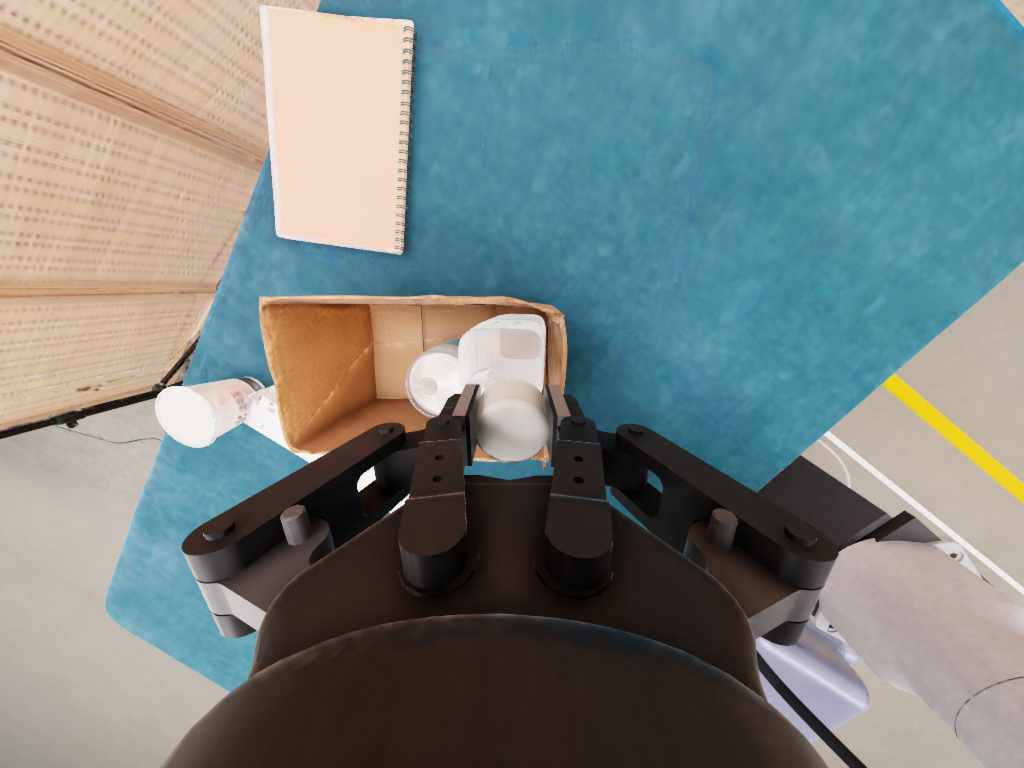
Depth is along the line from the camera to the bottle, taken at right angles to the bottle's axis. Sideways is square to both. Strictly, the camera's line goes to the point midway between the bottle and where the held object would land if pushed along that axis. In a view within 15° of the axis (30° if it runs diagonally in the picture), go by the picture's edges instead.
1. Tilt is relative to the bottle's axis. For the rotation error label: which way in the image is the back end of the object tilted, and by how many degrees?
Right, 9°

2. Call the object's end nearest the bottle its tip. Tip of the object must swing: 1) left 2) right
2

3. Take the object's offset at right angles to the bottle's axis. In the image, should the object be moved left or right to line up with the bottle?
Left

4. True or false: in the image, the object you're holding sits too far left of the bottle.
False

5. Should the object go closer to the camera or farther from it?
Farther

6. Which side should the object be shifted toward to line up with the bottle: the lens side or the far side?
the far side

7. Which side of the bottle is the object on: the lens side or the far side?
the lens side

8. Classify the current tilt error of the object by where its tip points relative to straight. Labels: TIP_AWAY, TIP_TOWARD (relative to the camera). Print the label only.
TIP_TOWARD
